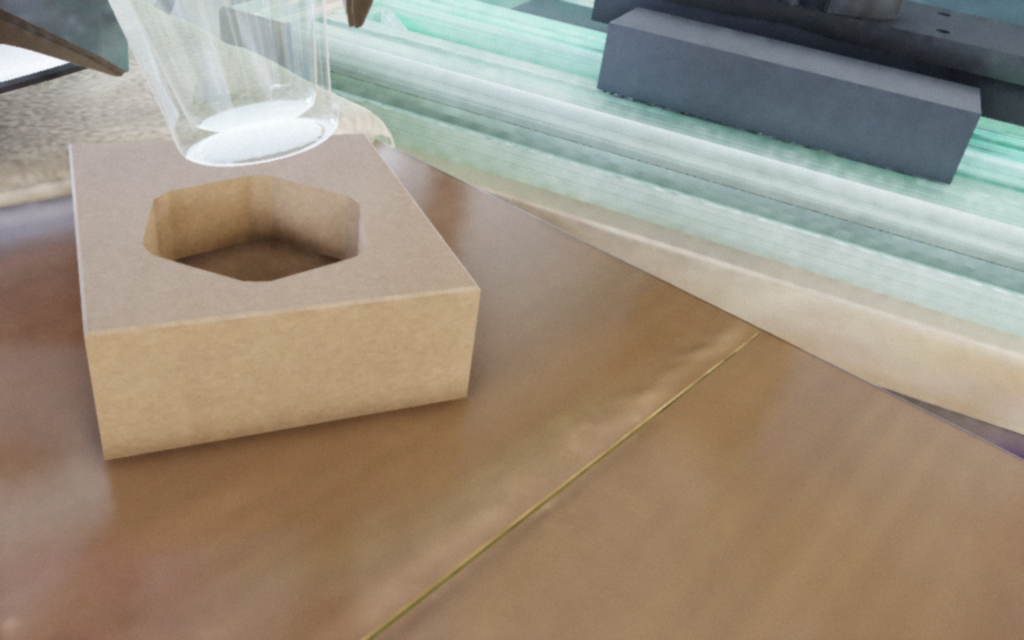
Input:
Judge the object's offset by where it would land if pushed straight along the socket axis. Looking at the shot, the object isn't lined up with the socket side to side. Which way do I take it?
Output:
Left

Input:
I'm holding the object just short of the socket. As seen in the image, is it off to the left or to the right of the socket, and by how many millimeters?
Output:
To the right, 1.1 mm

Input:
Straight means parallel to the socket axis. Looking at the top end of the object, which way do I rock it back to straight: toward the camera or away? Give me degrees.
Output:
Toward the camera, 5.5°

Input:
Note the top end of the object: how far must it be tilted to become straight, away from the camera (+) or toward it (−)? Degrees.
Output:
-5.5°

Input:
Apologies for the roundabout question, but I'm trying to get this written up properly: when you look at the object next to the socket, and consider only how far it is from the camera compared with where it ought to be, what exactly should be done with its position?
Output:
Move it closer to the camera

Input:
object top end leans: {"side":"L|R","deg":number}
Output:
{"side":"L","deg":12.3}

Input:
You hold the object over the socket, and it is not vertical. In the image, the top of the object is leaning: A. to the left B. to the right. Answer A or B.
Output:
A

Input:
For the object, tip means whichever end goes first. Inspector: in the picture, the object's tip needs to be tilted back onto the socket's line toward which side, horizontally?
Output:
Left
